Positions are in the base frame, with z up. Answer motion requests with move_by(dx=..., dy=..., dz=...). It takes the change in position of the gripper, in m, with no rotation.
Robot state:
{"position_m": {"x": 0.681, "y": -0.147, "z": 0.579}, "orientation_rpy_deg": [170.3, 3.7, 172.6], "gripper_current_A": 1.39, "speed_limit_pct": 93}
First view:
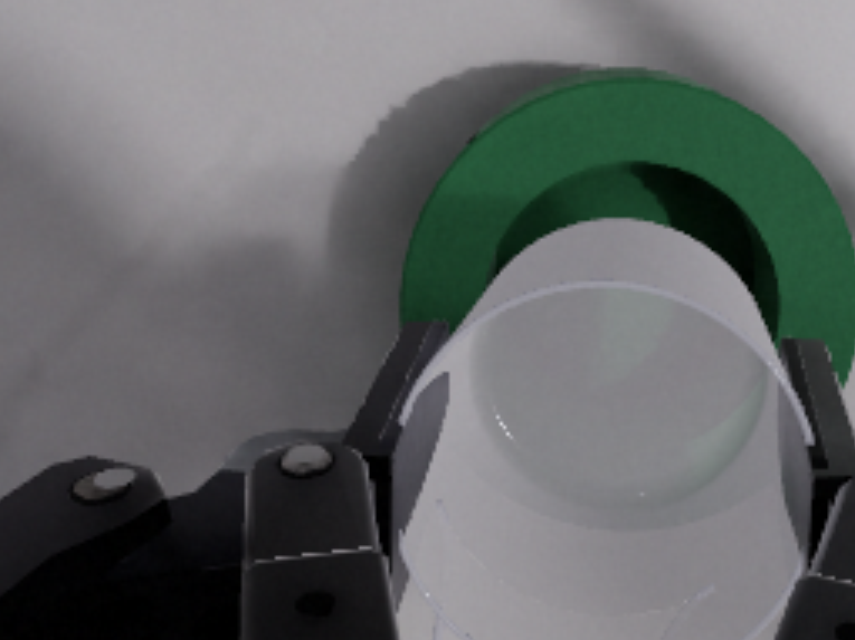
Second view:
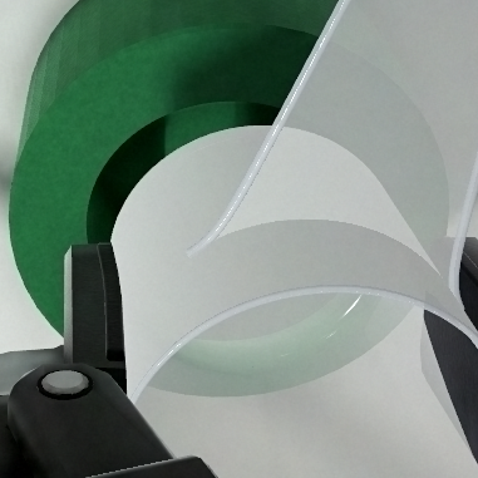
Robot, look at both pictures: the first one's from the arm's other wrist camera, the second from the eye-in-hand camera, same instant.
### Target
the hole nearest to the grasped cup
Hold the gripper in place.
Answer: move_by(dx=0.000, dy=0.000, dz=0.000)
